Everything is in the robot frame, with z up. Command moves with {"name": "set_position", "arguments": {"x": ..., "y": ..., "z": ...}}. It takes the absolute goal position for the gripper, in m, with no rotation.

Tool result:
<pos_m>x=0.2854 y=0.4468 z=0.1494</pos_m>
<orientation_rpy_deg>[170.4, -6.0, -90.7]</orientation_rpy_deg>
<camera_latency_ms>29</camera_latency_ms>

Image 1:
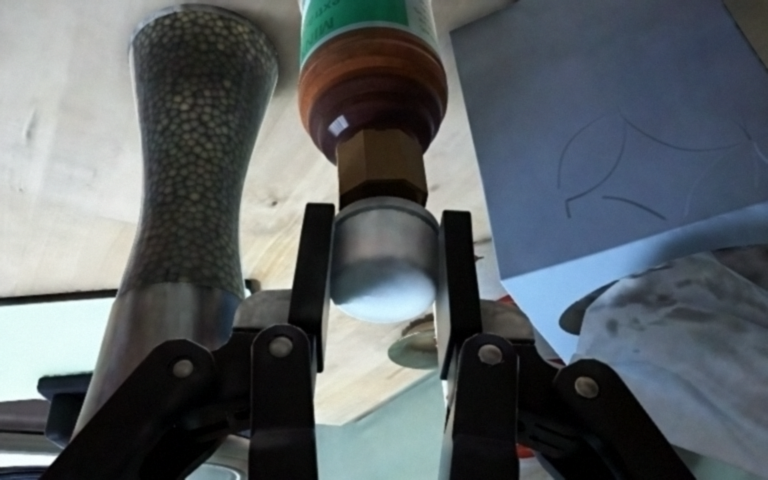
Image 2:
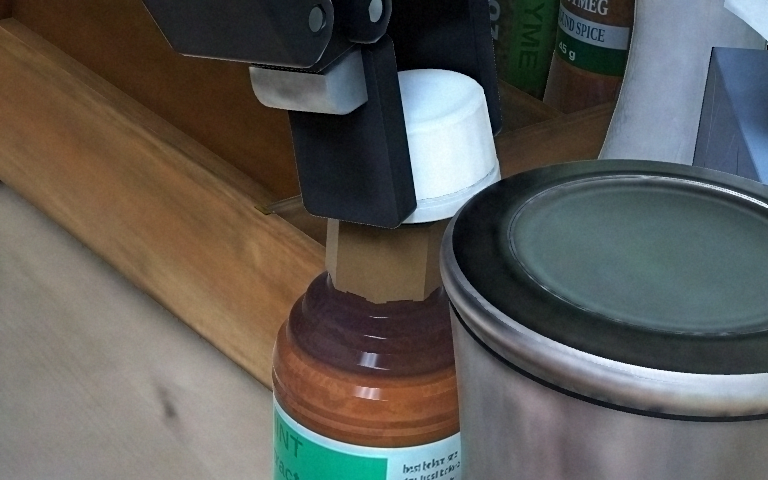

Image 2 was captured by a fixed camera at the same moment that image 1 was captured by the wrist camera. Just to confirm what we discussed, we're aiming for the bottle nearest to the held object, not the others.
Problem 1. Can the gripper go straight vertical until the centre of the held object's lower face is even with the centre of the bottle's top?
{"name": "set_position", "arguments": {"x": 0.2854, "y": 0.4468, "z": 0.1443}}
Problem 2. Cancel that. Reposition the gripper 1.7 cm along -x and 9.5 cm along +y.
{"name": "set_position", "arguments": {"x": 0.2684, "y": 0.5418, "z": 0.1494}}
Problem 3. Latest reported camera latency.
29 ms
